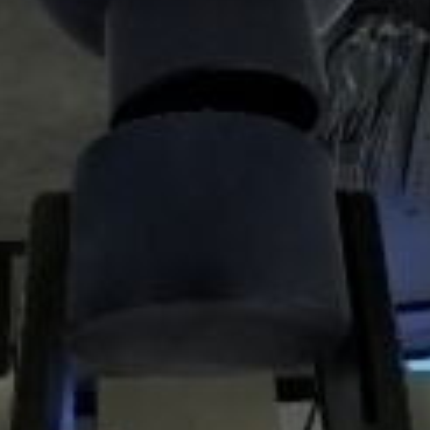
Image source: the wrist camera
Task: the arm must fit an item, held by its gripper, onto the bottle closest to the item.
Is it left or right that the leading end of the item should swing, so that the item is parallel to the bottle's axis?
left
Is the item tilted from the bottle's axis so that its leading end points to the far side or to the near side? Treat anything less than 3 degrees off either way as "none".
none
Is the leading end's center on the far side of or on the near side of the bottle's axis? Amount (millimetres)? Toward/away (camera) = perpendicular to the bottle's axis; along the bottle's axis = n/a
3.3 mm to the far side
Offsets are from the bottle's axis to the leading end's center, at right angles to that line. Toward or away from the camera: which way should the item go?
Toward the camera
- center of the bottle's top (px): (221, 125)
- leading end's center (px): (201, 175)
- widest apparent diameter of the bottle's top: 224 px
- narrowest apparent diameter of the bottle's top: 111 px
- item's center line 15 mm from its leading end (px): (203, 263)
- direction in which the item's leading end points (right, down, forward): [-0.02, -0.86, 0.52]
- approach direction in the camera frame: [-0.09, -0.86, 0.51]
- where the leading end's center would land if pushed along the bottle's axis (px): (197, 137)
